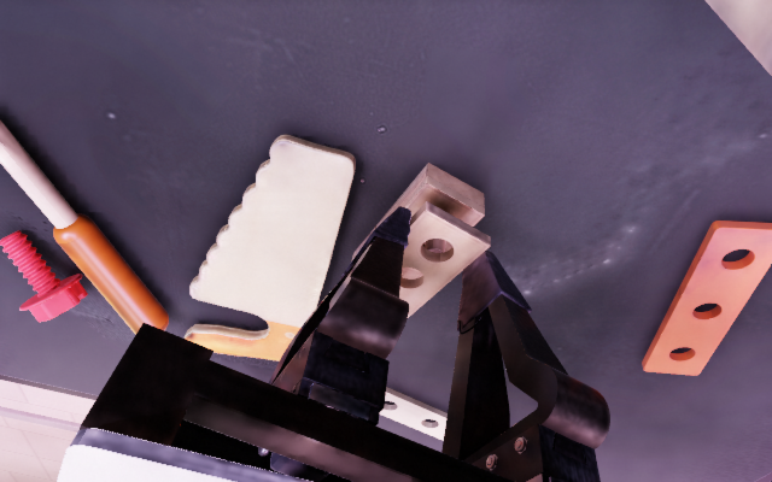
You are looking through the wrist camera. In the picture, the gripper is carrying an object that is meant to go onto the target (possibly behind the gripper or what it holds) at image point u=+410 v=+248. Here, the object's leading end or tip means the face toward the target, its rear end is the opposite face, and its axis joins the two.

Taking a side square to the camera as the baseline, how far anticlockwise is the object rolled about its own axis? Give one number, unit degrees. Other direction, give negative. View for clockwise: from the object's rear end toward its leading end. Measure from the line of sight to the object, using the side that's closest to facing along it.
-28
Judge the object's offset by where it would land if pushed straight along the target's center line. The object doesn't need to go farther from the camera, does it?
Yes, it does.
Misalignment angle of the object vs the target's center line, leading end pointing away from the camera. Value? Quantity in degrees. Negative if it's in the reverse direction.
-1
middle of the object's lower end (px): (408, 269)
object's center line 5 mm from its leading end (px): (406, 278)
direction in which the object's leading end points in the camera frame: [0.13, -0.69, 0.71]
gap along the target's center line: 21.7 mm
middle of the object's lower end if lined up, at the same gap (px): (406, 284)
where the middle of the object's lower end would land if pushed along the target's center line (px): (412, 233)
